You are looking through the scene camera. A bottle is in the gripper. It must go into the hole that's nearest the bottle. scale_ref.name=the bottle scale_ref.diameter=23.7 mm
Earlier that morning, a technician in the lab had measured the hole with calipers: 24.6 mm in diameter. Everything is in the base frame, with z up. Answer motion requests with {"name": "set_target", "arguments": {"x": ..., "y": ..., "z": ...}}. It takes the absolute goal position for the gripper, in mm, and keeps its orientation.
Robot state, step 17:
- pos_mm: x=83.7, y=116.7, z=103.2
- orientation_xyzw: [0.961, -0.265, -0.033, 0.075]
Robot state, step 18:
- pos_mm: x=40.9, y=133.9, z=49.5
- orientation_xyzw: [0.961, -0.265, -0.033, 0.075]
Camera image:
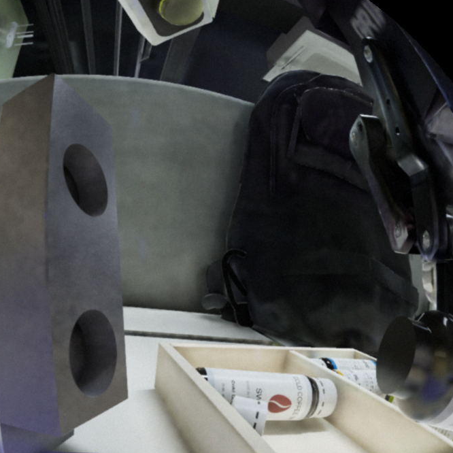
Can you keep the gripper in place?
{"name": "set_target", "arguments": {"x": 40.9, "y": 133.9, "z": 49.5}}
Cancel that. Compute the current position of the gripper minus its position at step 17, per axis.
x=-42.8, y=17.2, z=-53.7
